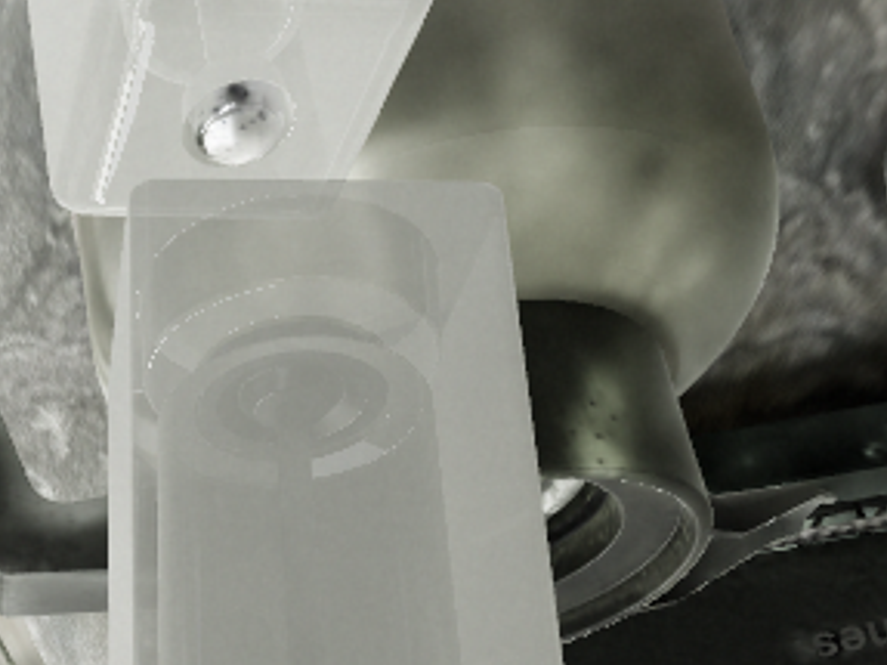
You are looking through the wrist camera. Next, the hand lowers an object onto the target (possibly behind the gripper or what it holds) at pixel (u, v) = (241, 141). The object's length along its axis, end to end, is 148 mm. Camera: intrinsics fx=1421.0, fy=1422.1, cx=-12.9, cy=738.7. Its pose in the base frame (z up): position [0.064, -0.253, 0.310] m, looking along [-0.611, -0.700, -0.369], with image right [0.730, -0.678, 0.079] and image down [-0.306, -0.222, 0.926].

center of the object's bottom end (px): (285, 297)
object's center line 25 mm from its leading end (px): (294, 452)
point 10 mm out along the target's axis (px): (251, 195)
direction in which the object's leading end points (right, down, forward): [0.03, -0.93, 0.36]
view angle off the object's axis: 52.4 deg
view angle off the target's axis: 47.4 deg
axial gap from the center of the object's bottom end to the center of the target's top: 25.1 mm
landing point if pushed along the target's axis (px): (258, 158)
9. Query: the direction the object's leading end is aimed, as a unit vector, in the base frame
[0.09, -0.06, -0.99]
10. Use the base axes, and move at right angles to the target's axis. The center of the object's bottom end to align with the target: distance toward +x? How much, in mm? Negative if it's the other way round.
0.2
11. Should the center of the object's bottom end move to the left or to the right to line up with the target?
left
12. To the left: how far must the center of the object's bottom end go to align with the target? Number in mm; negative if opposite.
1.9
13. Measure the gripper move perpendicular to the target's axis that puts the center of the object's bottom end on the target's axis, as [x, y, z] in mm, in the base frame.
[0.2, 4.8, 0.0]
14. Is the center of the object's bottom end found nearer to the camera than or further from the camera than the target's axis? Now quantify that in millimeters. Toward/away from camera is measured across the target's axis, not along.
4.4 mm further
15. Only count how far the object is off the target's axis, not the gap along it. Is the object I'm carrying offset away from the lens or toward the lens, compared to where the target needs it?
It's offset away from the lens.
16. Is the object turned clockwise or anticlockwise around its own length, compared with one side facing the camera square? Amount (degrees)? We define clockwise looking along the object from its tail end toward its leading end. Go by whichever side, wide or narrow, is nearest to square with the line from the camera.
12.2 deg clockwise
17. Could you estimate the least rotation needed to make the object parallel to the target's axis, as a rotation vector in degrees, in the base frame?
[3, 5, 0]
